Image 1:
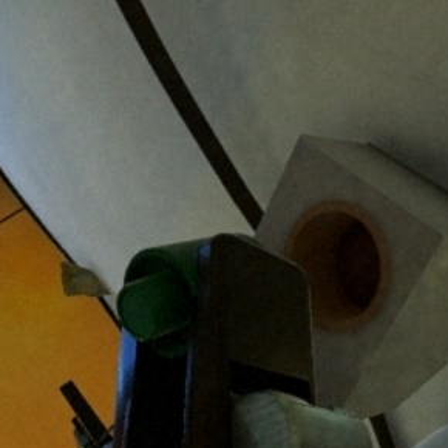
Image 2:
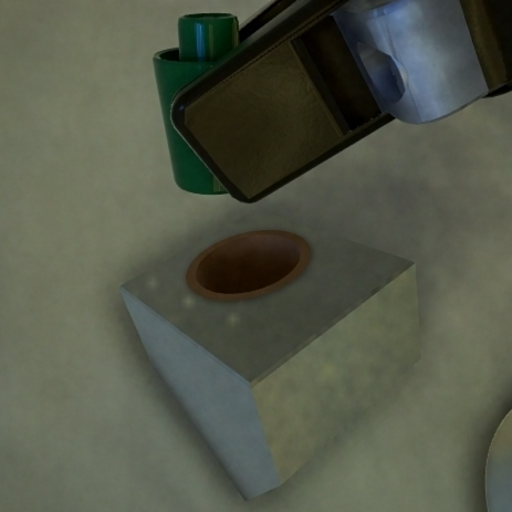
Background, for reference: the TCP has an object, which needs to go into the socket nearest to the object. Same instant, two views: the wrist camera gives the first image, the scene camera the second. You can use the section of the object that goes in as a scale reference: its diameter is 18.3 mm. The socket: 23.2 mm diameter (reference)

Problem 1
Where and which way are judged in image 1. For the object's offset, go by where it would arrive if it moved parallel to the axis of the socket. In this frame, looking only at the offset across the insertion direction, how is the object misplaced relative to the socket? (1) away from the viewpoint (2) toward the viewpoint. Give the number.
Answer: 1
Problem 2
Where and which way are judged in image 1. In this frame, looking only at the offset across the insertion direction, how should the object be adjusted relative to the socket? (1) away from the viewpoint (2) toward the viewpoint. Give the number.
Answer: 2
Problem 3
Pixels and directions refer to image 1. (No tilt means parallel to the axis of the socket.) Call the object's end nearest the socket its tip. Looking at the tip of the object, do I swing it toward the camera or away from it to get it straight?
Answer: Toward
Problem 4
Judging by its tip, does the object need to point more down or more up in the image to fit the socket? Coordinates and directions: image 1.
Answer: down
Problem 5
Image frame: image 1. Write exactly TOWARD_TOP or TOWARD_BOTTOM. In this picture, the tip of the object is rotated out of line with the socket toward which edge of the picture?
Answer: TOWARD_TOP
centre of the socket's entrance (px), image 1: (332, 266)
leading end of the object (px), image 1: (243, 272)
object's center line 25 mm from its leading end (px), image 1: (146, 309)
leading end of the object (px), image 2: (215, 178)
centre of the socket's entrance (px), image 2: (247, 261)
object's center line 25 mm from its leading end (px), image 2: (208, 33)
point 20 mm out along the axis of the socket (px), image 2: (224, 177)
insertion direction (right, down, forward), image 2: [0.23, 0.83, 0.51]
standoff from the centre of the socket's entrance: 21.7 mm
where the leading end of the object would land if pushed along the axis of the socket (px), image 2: (242, 273)
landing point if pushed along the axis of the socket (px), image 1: (315, 267)
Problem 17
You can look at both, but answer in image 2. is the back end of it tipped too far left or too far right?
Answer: right
